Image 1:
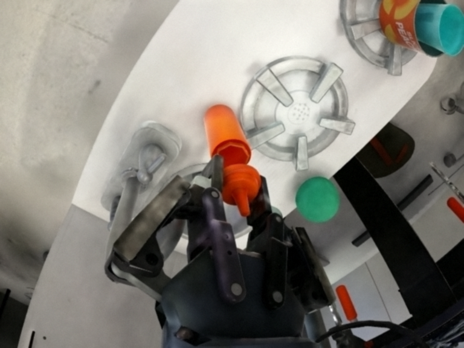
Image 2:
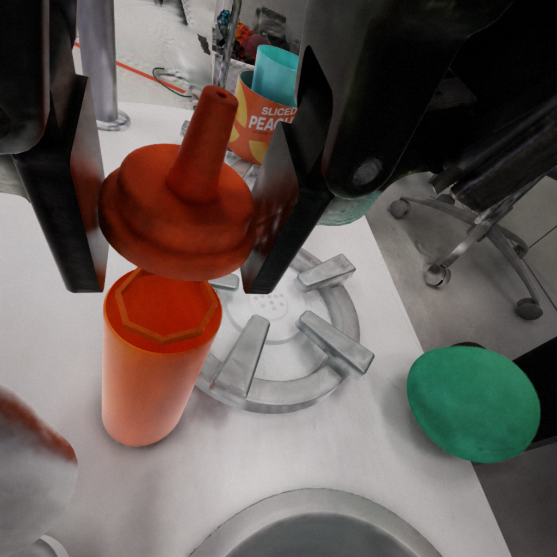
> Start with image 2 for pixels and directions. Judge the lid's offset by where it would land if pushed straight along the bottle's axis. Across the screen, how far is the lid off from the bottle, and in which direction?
1 mm to the right
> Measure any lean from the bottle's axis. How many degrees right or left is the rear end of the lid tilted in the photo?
3.3° right.
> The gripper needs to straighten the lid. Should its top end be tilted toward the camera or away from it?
away
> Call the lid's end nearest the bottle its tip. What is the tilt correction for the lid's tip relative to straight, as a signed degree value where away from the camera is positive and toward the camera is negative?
-3.0°
